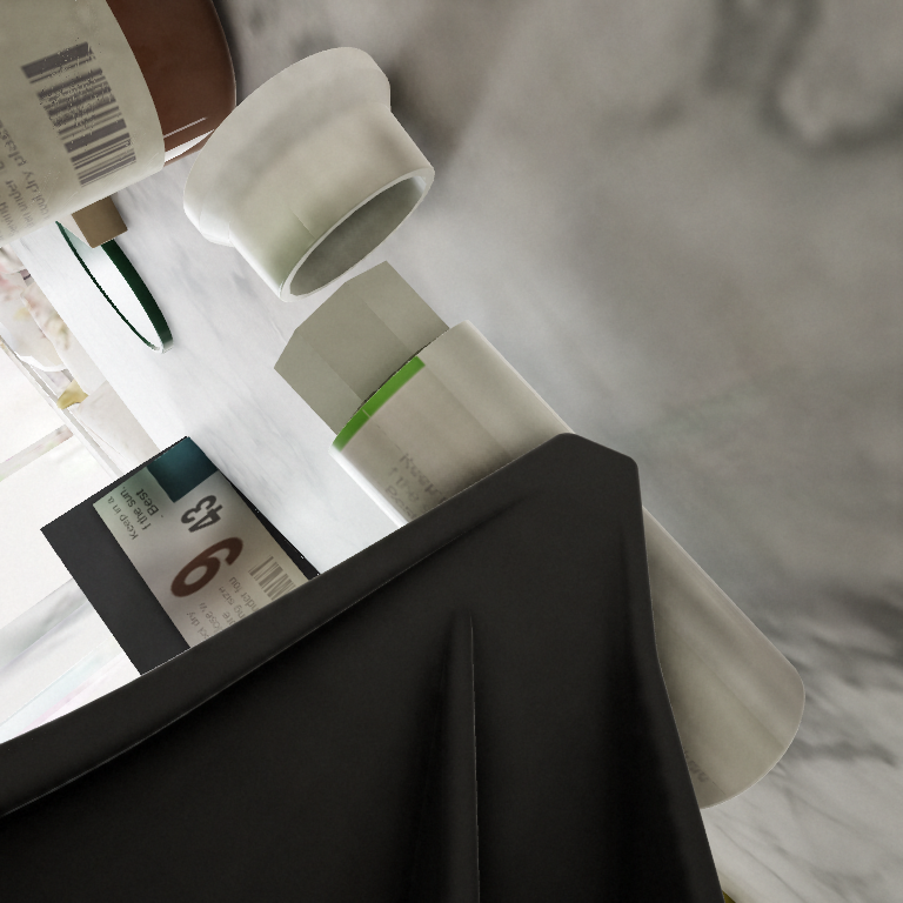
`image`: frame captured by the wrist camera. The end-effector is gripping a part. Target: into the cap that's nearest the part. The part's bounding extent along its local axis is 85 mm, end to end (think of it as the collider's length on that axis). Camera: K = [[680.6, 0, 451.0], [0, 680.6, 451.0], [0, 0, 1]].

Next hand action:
Tilt the part's tail end 4 degrees left and 5 degrees away from the camera, pivoting on its leading end. Shift the part 10.2 mm right and 2.1 mm toward the camera. Then push it straight in.
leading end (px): (335, 319)
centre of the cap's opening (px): (358, 238)
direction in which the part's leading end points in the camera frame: [-0.68, -0.73, -0.01]
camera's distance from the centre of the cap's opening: 10.4 cm
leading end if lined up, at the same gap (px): (386, 273)
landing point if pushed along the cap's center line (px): (307, 285)
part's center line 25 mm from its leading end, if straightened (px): (441, 448)
